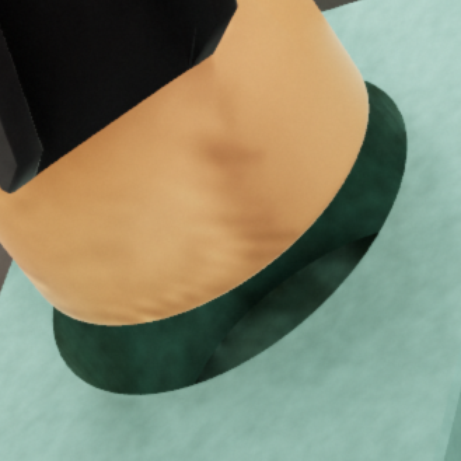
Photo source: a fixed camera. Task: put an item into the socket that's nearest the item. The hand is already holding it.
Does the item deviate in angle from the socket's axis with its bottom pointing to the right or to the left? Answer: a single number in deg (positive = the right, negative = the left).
-4
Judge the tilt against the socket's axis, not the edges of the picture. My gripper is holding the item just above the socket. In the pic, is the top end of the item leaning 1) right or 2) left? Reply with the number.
1
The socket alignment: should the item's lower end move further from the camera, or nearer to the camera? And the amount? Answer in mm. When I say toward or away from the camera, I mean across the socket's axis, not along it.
Nearer, 1.9 mm
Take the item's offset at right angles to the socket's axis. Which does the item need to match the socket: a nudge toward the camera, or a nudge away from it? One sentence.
It needs a nudge toward the camera.
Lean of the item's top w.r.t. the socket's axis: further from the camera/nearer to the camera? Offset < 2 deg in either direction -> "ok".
ok
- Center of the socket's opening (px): (225, 230)
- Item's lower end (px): (197, 184)
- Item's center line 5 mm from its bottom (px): (171, 147)
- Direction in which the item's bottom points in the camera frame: [0.51, 0.71, 0.48]
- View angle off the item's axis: 57 deg
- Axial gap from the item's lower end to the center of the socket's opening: 4.8 mm
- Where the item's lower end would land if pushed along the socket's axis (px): (224, 217)
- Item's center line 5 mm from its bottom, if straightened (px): (168, 149)
